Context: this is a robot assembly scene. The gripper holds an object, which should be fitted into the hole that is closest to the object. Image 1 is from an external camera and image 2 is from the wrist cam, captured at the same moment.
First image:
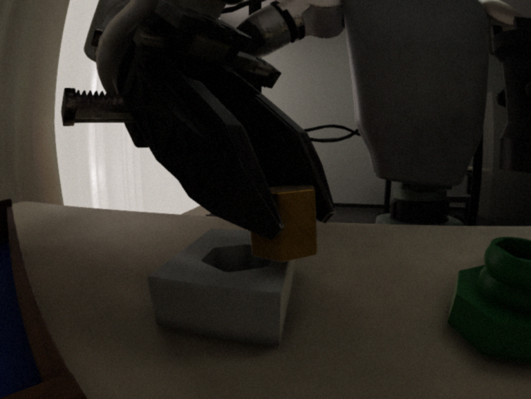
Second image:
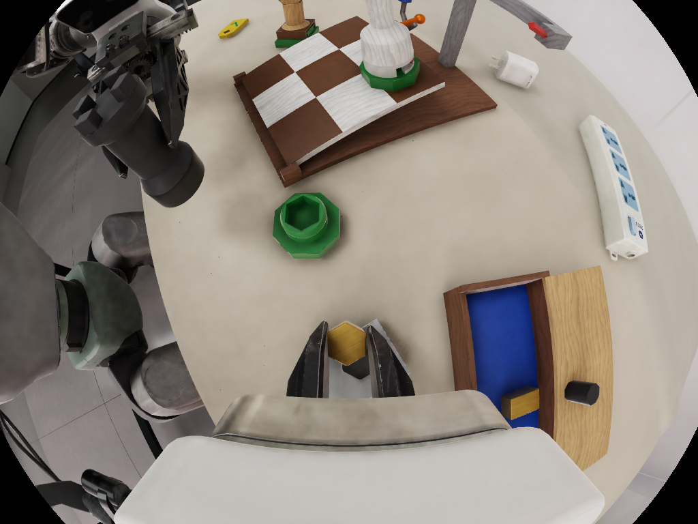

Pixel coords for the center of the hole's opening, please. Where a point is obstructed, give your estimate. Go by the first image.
(238, 256)

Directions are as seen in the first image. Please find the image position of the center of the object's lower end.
(286, 250)

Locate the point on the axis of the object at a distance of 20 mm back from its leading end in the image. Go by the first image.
(282, 188)

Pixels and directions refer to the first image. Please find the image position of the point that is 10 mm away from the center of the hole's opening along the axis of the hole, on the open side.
(237, 228)

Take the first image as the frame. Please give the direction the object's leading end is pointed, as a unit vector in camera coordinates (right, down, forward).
[0.07, 0.99, 0.12]

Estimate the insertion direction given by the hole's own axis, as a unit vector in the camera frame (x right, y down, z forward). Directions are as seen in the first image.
[0.00, 0.98, 0.18]

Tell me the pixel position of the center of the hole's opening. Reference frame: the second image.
(360, 362)

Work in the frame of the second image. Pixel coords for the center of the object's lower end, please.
(346, 339)

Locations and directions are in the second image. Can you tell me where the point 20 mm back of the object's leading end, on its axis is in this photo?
(346, 344)

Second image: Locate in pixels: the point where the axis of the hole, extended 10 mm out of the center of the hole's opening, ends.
(361, 364)

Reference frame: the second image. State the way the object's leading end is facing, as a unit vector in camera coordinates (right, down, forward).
[0.00, 0.17, 0.99]

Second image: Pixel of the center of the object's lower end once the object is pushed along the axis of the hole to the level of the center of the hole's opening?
(346, 339)

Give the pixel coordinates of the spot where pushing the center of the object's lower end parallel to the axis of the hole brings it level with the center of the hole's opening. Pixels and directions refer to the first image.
(285, 260)

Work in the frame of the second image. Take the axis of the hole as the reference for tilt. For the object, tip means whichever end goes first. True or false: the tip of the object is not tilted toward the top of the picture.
False

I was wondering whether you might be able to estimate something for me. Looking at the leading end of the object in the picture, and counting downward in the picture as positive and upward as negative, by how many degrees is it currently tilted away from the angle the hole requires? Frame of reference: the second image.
-5°

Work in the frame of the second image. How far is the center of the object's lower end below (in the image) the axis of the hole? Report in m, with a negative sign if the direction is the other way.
-0.0140

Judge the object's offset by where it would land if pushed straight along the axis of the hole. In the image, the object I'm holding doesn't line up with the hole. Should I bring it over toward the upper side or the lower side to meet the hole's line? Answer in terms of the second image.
lower

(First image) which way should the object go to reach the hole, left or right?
left

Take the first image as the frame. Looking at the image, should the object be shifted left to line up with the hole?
Yes

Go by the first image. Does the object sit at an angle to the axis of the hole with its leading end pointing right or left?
right

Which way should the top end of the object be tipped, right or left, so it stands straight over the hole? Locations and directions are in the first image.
It should be tipped right.
